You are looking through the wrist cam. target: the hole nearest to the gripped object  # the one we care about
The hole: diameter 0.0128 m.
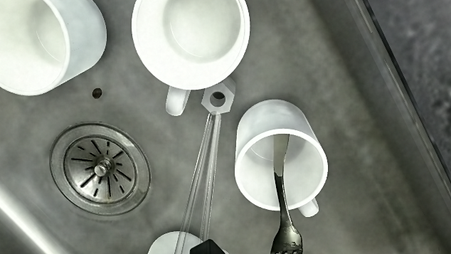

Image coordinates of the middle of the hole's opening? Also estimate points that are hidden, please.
[217, 99]
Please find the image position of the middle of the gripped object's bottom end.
[214, 117]
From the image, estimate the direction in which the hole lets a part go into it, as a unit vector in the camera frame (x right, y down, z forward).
[0.13, -0.44, 0.89]
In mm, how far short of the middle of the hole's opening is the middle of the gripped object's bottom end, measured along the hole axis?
Can't tell exactly from nearly end-on: probably 0 to 29 mm. A side view would settle it.
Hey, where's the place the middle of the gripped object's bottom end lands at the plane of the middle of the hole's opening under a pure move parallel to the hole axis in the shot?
[216, 108]
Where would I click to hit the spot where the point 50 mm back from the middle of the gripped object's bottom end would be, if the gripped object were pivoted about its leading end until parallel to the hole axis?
[209, 140]
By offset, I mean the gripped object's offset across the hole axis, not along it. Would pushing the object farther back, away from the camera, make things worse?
Yes
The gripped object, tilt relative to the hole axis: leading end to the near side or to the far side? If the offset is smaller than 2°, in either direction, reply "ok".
Far side
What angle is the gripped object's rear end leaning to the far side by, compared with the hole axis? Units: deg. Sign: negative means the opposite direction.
-3
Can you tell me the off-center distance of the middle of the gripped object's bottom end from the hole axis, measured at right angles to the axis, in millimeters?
7.8 mm
